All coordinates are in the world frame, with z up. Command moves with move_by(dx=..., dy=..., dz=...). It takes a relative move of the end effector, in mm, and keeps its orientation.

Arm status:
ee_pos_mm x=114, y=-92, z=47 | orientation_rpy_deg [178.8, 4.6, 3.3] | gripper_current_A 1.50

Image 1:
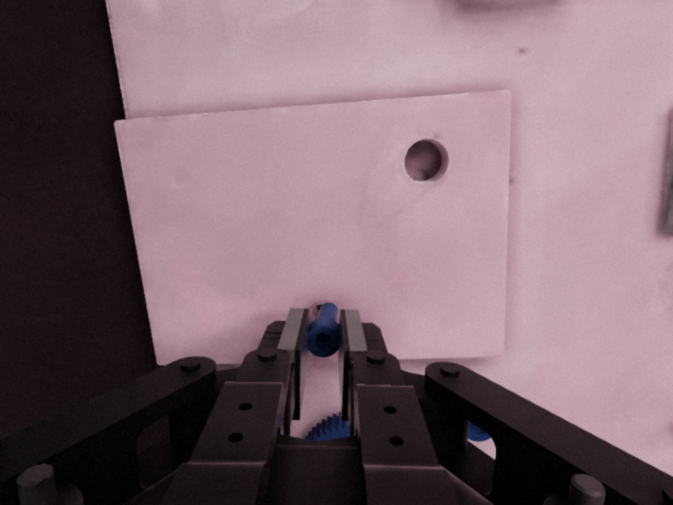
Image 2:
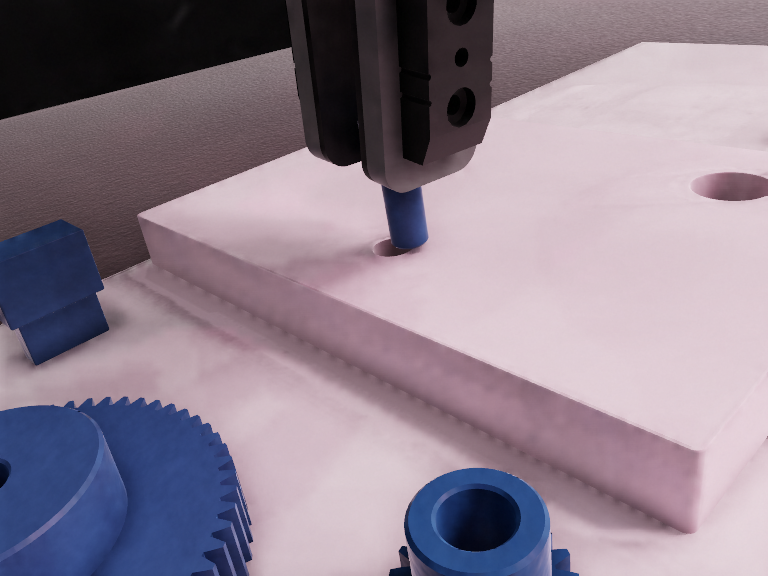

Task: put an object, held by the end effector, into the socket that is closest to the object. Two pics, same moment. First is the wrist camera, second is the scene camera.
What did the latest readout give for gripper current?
1.50 A

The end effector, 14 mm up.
move_by(dx=0, dy=0, dz=14)
